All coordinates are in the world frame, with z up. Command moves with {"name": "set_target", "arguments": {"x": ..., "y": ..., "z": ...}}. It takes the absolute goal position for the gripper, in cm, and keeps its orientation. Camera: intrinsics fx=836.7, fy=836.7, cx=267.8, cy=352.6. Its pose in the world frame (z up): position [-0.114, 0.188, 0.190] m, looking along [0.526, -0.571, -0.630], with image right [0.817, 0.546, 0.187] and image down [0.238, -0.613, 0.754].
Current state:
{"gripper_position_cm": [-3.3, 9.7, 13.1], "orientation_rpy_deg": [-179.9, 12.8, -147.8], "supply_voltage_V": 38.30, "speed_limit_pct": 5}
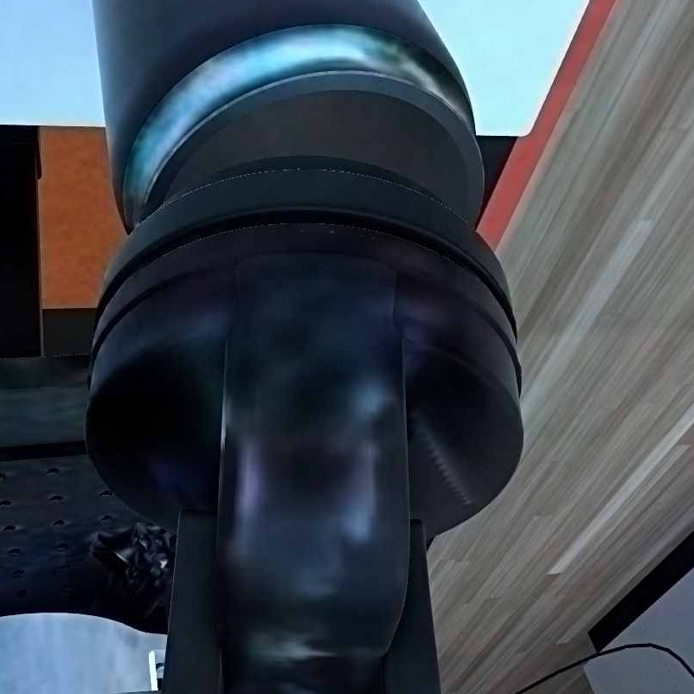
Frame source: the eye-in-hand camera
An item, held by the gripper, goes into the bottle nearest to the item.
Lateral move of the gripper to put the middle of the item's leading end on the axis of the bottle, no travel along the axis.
{"name": "set_target", "arguments": {"x": -2.3, "y": 9.7, "z": 13.1}}
